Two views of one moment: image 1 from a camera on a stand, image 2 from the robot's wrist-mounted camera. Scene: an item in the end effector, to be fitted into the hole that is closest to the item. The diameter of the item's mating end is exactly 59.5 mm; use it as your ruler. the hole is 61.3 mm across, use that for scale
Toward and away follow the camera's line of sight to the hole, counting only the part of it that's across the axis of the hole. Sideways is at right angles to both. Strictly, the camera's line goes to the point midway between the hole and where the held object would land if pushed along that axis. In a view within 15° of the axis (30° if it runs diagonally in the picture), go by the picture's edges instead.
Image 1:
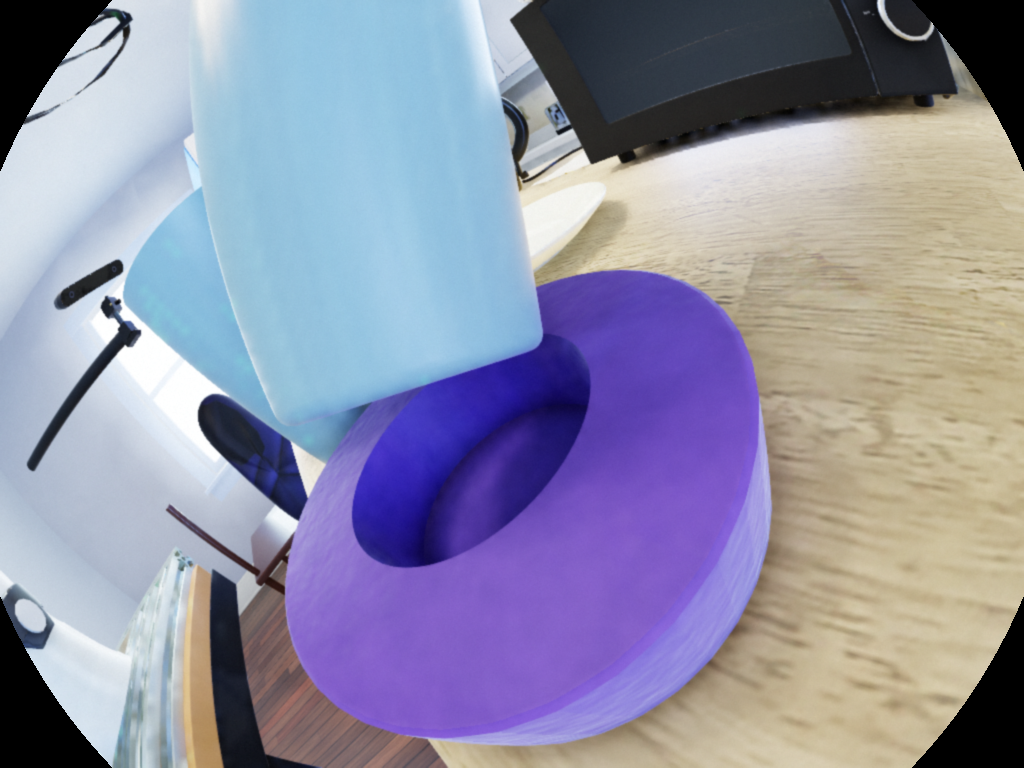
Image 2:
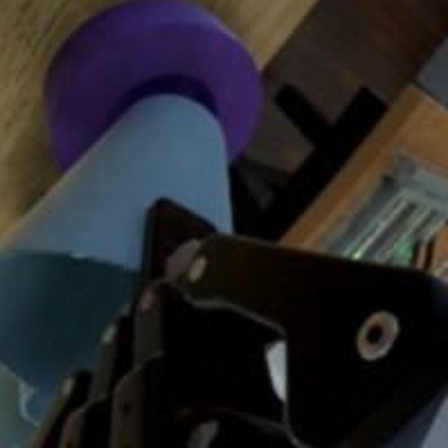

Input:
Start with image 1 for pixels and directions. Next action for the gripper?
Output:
Swing the item's rear end 25° left and 19° towards the camera, pivoting on its leading end. Then push it straight in.
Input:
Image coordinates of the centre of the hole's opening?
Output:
(454, 432)
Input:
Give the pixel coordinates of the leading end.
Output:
(413, 386)
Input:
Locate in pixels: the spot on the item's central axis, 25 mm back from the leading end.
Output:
(378, 265)
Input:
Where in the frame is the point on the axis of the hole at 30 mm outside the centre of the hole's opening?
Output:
(355, 323)
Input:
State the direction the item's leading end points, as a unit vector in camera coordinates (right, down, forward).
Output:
[0.29, 0.95, 0.08]
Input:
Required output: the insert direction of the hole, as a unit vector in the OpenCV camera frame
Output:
[0.53, 0.69, 0.48]
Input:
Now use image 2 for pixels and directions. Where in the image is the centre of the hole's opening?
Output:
(162, 125)
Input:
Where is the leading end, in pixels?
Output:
(171, 140)
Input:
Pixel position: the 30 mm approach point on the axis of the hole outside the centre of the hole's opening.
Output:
(183, 162)
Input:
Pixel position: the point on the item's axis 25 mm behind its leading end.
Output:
(161, 169)
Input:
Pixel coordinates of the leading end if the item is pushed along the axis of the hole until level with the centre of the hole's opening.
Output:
(162, 124)
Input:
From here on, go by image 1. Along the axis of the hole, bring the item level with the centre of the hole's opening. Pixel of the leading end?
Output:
(455, 431)
